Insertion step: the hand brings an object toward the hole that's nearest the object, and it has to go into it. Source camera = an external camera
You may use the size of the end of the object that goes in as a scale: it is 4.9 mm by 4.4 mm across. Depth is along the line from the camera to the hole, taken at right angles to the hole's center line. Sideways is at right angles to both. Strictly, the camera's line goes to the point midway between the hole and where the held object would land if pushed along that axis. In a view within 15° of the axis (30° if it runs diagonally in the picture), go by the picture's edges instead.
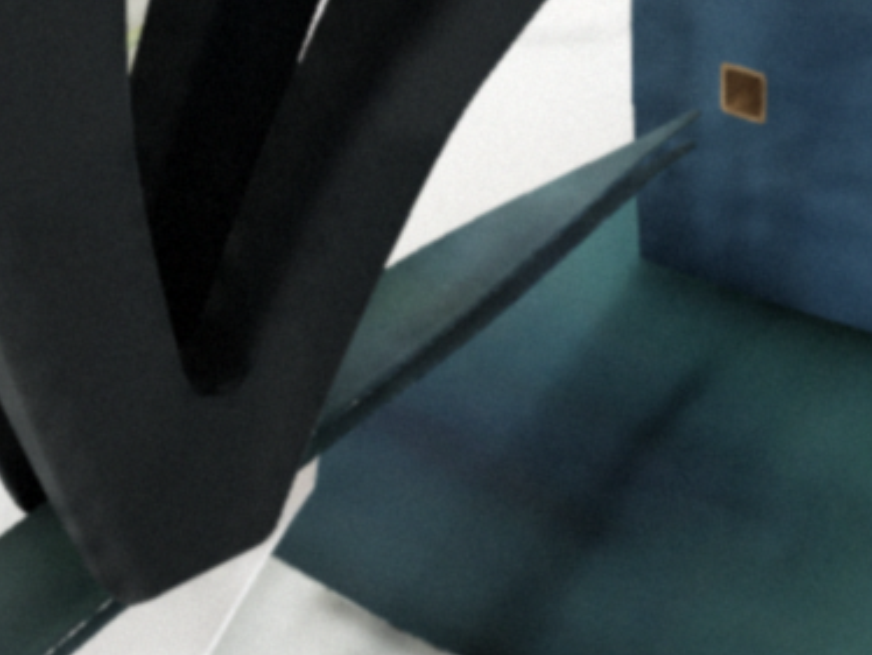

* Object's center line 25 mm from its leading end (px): [567, 209]
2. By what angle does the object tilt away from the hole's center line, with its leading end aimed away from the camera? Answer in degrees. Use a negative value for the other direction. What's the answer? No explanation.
4
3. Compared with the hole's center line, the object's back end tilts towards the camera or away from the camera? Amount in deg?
4° towards
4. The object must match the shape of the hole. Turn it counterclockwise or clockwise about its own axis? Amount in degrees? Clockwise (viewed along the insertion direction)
7° counterclockwise
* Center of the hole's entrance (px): [743, 93]
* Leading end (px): [695, 128]
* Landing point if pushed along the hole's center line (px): [740, 93]
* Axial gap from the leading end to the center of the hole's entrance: 0.0107 m
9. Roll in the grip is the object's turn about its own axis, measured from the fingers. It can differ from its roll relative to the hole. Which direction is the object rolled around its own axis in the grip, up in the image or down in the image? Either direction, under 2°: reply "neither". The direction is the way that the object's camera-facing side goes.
Down
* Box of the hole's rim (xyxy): [725, 67, 762, 118]
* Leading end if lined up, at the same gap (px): [698, 128]
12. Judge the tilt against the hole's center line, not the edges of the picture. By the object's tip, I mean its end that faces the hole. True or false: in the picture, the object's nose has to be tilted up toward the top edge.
True
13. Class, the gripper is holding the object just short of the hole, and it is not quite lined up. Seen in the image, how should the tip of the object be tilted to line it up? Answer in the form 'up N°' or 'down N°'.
up 4°
